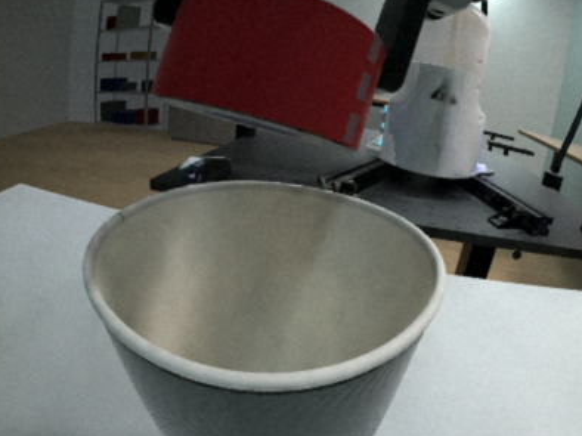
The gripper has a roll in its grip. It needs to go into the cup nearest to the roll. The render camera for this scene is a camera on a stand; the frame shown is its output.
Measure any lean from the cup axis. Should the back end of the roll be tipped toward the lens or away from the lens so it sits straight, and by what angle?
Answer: Toward the lens, 12.0°

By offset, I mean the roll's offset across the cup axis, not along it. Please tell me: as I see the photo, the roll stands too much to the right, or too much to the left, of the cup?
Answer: Too much to the left

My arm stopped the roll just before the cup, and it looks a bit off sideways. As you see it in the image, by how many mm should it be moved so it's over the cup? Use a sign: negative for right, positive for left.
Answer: -4.2 mm

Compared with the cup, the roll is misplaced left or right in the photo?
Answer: Left

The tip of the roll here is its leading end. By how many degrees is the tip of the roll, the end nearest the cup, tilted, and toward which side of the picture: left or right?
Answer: 11.5° to the left

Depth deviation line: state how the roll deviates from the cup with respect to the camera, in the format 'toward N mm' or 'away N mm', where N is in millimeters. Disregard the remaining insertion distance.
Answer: away 10.3 mm

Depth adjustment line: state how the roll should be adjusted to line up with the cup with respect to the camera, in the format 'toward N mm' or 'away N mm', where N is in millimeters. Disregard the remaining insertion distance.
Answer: toward 10.3 mm

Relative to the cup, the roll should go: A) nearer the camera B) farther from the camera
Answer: A
